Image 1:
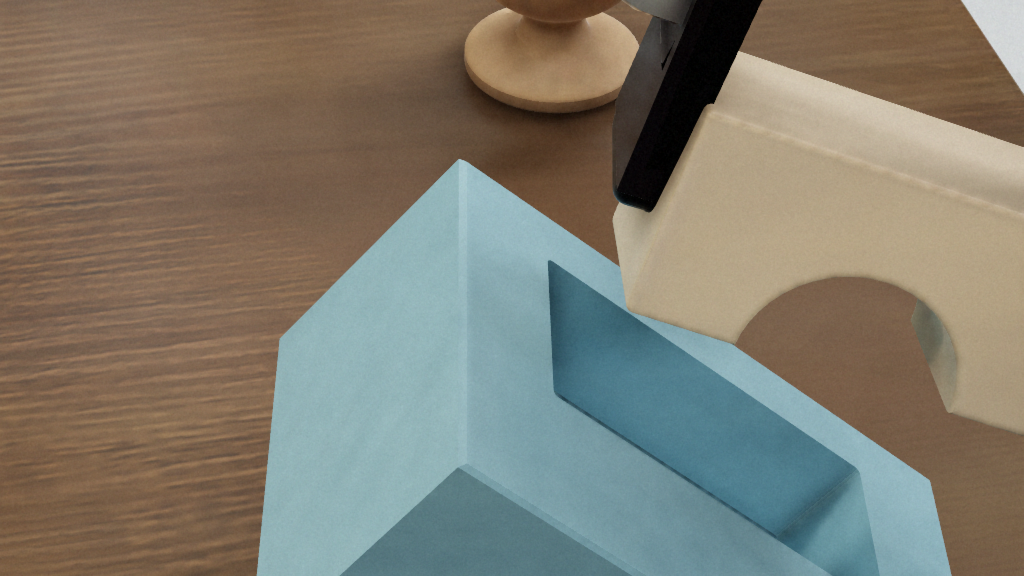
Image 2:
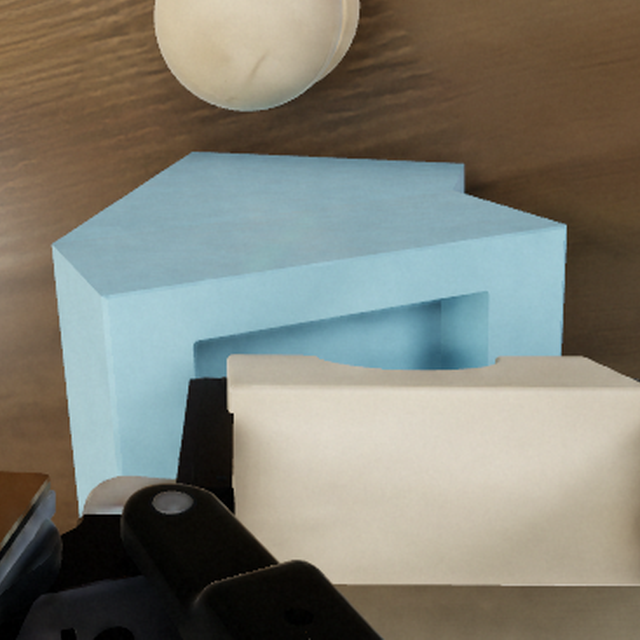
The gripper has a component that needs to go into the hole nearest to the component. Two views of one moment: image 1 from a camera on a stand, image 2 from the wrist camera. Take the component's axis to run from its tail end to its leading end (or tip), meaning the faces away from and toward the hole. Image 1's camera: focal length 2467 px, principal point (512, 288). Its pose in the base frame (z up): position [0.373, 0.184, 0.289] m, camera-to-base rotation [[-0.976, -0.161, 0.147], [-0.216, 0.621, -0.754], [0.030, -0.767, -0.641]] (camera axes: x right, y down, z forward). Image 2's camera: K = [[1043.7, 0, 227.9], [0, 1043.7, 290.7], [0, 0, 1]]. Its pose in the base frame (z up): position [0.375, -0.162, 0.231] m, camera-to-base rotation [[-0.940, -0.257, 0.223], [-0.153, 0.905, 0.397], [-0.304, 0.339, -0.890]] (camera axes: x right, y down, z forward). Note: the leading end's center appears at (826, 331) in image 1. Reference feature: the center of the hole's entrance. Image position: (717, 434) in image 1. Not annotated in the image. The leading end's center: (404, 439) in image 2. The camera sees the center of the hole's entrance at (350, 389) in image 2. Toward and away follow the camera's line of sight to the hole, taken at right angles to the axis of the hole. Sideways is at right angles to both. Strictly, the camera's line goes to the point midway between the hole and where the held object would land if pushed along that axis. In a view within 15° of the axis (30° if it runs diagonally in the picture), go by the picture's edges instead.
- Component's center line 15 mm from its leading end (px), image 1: (870, 236)
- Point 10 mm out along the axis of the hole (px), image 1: (766, 392)
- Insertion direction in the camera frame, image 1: [-0.65, 0.62, 0.45]
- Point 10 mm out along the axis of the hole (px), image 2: (375, 407)
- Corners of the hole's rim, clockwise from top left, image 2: (192, 341), (489, 290), (486, 430), (202, 493)
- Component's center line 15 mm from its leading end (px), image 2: (421, 462)
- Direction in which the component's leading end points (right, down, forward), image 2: [-0.01, -0.10, 1.00]
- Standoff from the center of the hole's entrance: 23.1 mm
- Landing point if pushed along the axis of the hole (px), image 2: (343, 393)
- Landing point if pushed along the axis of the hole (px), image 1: (710, 432)

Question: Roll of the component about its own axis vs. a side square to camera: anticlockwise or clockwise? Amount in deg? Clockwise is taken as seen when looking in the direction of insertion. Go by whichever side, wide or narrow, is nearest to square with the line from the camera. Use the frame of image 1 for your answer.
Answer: 18° anticlockwise

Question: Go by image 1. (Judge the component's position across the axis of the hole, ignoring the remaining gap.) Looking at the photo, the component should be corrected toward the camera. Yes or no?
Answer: No

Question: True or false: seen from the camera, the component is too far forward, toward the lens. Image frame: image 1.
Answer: True

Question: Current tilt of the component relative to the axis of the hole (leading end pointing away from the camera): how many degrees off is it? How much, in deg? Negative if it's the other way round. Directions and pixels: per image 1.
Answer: 1

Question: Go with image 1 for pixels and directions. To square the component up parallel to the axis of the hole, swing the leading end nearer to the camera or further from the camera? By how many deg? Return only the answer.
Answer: 1° nearer

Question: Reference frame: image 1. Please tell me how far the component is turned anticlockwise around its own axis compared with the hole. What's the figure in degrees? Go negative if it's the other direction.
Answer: -5

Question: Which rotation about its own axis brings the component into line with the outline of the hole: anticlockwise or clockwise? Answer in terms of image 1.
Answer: Anticlockwise
